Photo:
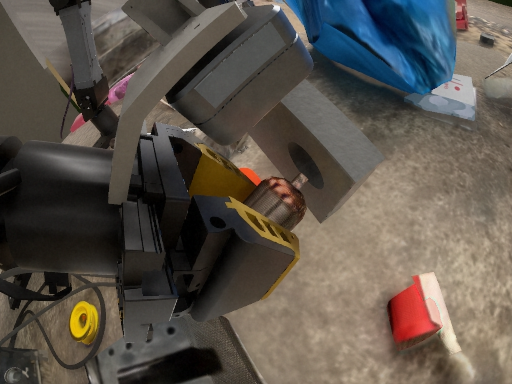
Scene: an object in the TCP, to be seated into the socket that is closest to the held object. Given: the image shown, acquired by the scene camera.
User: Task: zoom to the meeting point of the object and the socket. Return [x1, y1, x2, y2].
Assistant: [240, 110, 370, 240]
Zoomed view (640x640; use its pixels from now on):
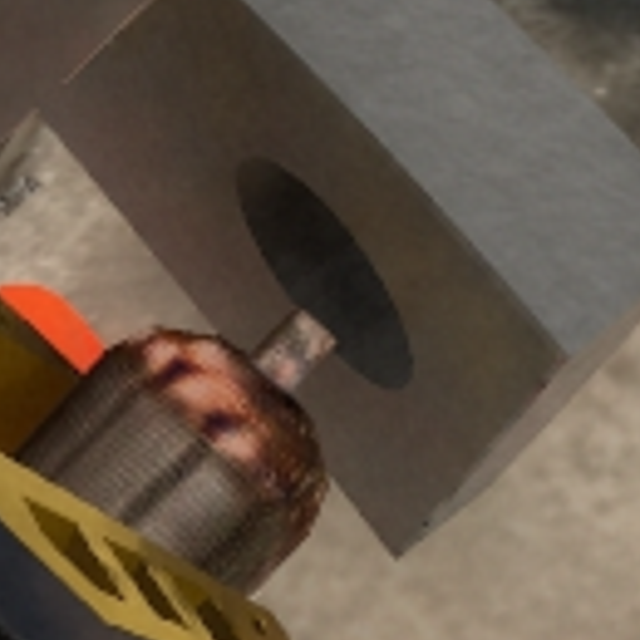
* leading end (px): [317, 322]
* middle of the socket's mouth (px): [320, 275]
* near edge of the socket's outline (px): [358, 244]
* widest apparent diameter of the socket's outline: 282 px
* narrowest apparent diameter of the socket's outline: 88 px
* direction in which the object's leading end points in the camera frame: [0.66, -0.73, -0.19]
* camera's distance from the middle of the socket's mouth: 13.9 cm
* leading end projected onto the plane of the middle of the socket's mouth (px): [331, 312]
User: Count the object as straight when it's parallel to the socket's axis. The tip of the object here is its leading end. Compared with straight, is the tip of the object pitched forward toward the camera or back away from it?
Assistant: The tip is pitched forward toward the camera.
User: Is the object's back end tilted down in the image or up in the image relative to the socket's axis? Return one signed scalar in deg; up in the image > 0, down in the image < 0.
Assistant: -12
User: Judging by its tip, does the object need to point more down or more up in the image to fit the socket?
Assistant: down
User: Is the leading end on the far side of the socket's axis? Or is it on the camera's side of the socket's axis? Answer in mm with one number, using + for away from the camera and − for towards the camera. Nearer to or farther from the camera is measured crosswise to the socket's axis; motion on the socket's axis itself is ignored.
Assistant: 5
